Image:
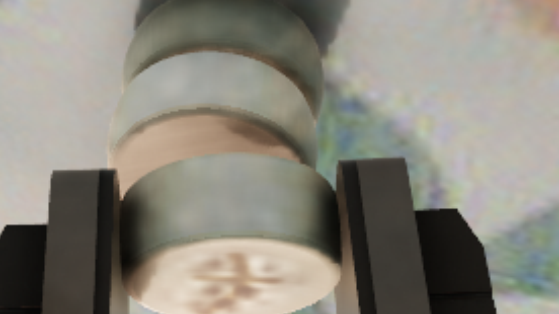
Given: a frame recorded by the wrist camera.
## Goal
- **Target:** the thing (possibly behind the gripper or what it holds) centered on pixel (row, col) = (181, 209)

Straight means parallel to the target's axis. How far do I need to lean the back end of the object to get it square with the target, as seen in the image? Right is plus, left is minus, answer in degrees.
-6.7°

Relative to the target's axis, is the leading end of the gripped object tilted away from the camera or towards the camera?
towards

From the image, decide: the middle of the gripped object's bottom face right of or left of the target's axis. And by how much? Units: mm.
2.2 mm right

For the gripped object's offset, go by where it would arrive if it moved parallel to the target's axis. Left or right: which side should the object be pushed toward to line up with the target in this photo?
left

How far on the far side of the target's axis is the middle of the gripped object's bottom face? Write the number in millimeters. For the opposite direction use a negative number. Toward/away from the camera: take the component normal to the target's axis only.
-4.9

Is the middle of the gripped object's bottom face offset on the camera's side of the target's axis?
yes
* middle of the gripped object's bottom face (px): [227, 199]
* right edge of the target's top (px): [312, 189]
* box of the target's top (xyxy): [109, 108, 313, 248]
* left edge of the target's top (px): [106, 173]
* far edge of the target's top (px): [204, 248]
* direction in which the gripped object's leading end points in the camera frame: [-0.02, -0.88, 0.47]
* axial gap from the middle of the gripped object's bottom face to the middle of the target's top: 7.1 mm
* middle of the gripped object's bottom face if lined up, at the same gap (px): [205, 227]
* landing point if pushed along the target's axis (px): [230, 153]
